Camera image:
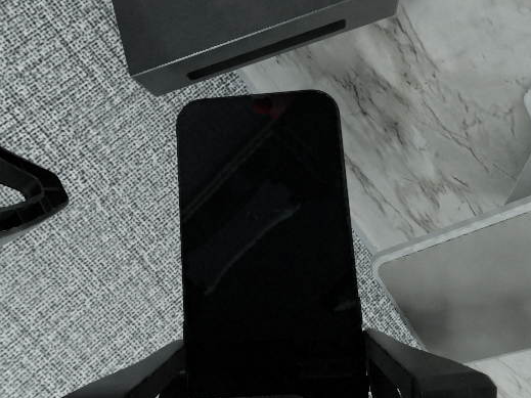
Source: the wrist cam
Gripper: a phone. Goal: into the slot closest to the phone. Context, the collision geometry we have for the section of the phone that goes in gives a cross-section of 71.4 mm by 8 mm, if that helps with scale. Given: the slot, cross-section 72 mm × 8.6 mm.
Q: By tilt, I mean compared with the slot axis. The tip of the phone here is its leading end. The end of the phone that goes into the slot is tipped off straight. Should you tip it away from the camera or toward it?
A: toward
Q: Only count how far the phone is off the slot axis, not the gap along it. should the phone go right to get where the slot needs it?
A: yes
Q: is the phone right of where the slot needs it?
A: no
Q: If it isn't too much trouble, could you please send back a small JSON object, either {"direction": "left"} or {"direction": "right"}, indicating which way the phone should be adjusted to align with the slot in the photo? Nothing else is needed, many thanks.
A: {"direction": "right"}
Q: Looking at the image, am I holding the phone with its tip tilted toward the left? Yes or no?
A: No
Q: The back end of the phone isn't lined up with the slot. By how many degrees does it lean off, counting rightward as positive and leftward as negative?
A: -11°
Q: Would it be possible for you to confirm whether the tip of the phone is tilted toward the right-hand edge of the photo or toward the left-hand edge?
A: It is tilted toward the right-hand edge.
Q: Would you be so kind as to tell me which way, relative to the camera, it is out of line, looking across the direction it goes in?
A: Away from the camera
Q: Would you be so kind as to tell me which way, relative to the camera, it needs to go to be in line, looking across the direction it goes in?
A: Toward the camera
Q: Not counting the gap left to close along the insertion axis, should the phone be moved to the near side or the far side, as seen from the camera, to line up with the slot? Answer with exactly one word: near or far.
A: near
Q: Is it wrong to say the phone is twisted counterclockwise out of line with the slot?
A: Yes
